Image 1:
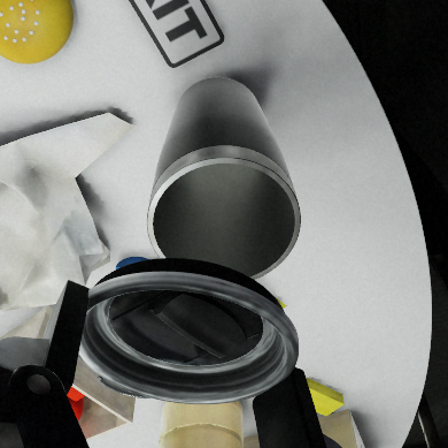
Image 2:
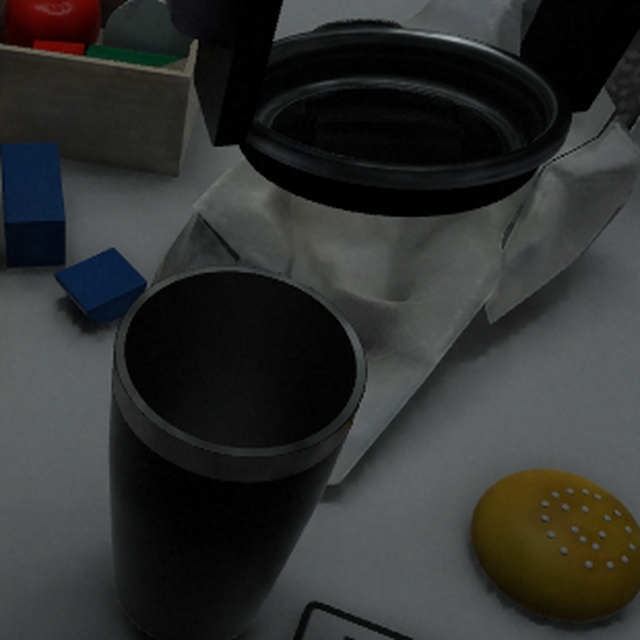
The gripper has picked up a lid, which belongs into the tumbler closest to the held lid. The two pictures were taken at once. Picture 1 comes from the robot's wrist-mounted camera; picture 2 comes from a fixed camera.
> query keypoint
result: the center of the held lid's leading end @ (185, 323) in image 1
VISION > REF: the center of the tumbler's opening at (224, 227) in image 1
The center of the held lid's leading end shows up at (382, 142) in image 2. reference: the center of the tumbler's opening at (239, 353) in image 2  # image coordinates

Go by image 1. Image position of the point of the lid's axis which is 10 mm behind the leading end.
(182, 350)
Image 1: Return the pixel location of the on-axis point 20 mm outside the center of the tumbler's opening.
(225, 254)
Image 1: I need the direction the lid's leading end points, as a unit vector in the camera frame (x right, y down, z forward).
[0.13, -0.68, 0.72]
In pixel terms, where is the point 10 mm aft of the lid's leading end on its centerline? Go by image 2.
(391, 99)
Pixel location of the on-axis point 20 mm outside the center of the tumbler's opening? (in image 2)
(250, 305)
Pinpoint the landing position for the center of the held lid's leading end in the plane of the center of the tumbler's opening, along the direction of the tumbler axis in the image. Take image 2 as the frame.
(312, 360)
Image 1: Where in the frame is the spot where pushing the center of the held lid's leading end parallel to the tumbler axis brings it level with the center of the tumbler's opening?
(191, 200)
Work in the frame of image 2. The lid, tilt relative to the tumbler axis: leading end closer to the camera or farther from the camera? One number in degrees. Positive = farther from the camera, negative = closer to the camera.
-10
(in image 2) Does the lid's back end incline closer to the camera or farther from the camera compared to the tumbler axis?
farther
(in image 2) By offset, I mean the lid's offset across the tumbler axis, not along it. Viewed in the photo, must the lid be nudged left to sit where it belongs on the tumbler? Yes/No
Yes
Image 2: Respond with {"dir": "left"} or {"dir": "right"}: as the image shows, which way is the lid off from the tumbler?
{"dir": "right"}
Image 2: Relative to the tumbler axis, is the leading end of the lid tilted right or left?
right
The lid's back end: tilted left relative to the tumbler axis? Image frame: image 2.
yes
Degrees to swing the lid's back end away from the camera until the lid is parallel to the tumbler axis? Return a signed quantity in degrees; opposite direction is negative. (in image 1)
-10
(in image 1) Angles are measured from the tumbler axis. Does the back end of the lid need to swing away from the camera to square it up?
No
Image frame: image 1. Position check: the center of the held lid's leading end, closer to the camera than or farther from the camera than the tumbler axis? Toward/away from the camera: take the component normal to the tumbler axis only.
closer
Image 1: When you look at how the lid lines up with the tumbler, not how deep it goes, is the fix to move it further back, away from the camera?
Yes
